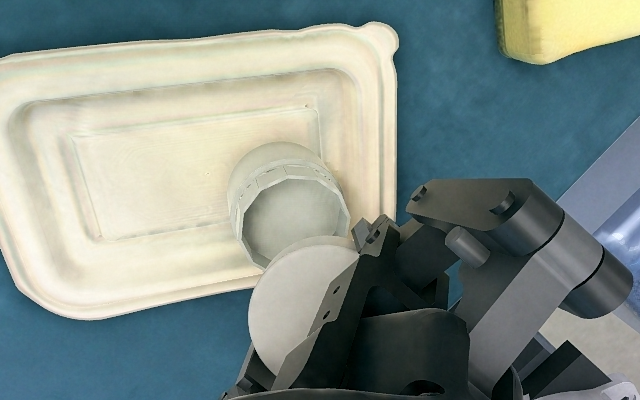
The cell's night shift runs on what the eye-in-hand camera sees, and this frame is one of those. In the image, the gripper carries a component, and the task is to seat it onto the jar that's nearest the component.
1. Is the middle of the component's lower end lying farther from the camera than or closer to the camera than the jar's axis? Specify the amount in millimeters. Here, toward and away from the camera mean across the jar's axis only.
20 mm farther
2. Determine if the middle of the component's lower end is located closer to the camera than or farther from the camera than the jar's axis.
farther
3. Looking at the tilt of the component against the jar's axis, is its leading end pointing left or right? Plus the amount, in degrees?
10° right
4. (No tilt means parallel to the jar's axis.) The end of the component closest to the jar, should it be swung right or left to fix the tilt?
It should be swung left.
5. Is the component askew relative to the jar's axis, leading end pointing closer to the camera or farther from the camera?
farther
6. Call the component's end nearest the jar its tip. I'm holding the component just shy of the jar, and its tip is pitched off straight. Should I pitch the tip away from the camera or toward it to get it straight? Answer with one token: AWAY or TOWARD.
TOWARD
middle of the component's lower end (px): (327, 305)
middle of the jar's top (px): (295, 228)
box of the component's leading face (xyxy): [256, 235, 399, 372]
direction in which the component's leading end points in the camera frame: [0.06, -0.13, 0.99]
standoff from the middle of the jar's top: 29 mm
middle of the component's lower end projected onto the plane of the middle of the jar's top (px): (311, 265)
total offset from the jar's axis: 20 mm
